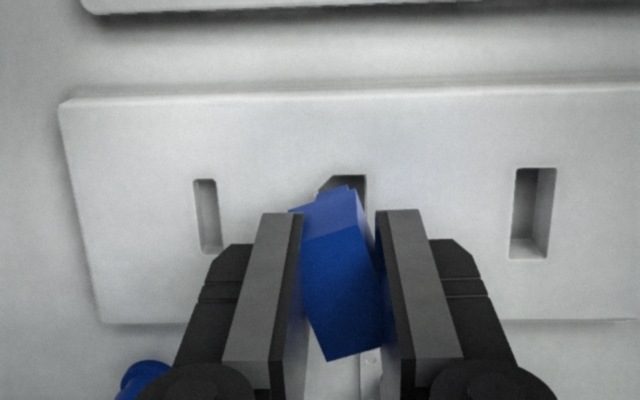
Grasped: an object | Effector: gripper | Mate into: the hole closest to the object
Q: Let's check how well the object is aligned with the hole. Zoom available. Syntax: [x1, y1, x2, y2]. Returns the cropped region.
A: [230, 80, 450, 300]
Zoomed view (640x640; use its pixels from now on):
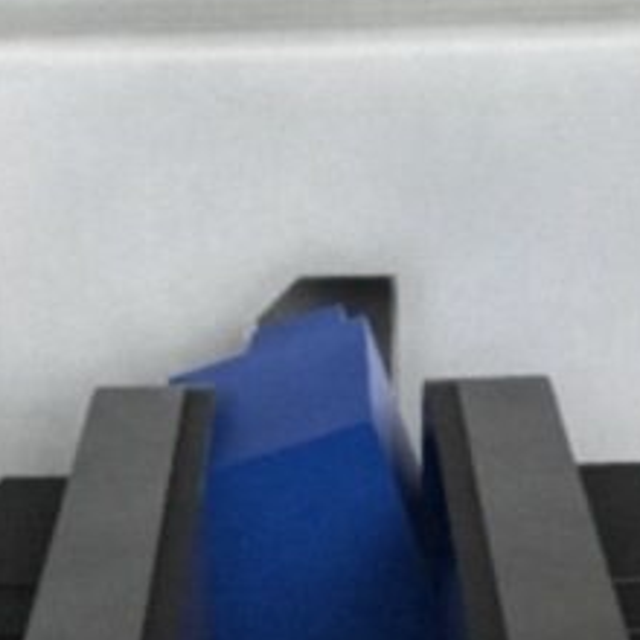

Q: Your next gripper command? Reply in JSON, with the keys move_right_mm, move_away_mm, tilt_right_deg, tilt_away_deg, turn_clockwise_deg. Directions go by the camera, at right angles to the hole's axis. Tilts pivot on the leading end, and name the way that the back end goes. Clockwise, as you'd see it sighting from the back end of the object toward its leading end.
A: {"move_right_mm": -0.1, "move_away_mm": 0.2, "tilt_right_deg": -1, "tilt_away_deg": 1, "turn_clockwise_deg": 0}
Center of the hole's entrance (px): [323, 406]
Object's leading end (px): [323, 433]
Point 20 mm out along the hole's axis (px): [319, 544]
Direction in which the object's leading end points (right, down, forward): [0.03, -0.36, 0.93]
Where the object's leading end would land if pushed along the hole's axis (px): [324, 404]
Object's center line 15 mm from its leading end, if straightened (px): [320, 541]
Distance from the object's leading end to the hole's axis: 0.2 mm
